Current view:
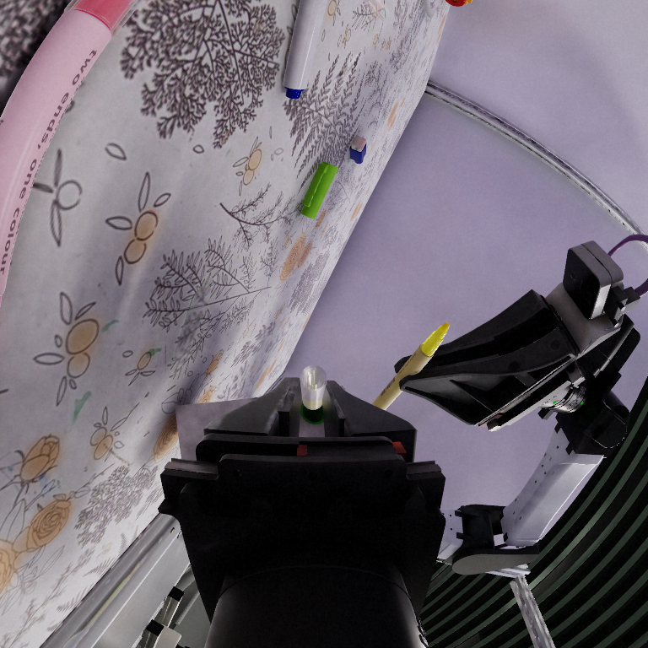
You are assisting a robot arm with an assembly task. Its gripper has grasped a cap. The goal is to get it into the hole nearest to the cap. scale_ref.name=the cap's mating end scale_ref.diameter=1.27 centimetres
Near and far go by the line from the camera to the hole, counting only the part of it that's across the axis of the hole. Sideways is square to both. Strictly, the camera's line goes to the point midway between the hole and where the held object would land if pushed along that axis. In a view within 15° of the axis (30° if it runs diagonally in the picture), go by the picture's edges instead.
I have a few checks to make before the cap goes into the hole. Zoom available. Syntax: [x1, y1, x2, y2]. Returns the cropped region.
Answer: [260, 350, 360, 450]
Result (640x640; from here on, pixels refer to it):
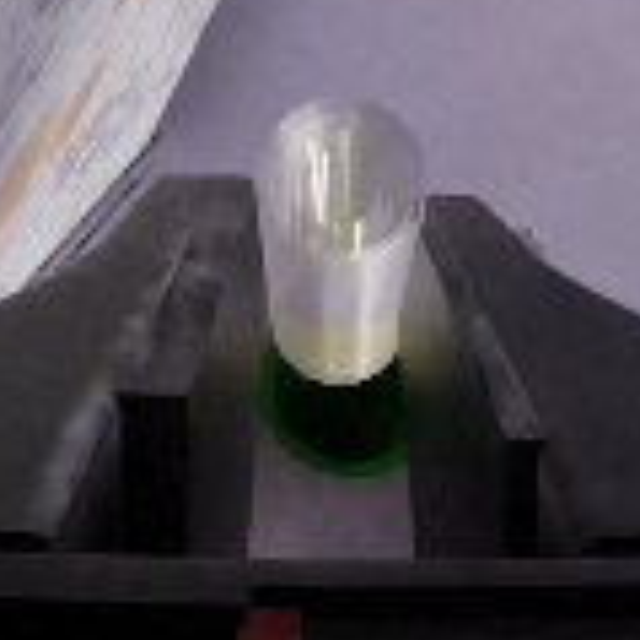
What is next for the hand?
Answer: Swing the cap's rear end 7° right and 17° away from the camera, pivoting on its leading end. Shift the cap 4.2 mm right and 1.0 mm toward the camera. Then push it straight in.
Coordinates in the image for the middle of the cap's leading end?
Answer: [338, 321]
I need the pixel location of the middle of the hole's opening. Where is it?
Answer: [345, 394]
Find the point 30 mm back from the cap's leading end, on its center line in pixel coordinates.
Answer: [340, 216]
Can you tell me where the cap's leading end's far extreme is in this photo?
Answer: [368, 265]
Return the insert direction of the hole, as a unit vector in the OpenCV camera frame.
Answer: [-0.29, 0.64, 0.72]
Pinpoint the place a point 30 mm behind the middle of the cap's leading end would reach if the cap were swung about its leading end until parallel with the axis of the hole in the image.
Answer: [434, 154]
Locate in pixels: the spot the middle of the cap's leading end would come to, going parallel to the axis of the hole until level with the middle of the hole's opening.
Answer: [312, 365]
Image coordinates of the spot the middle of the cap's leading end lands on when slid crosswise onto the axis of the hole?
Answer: [372, 351]
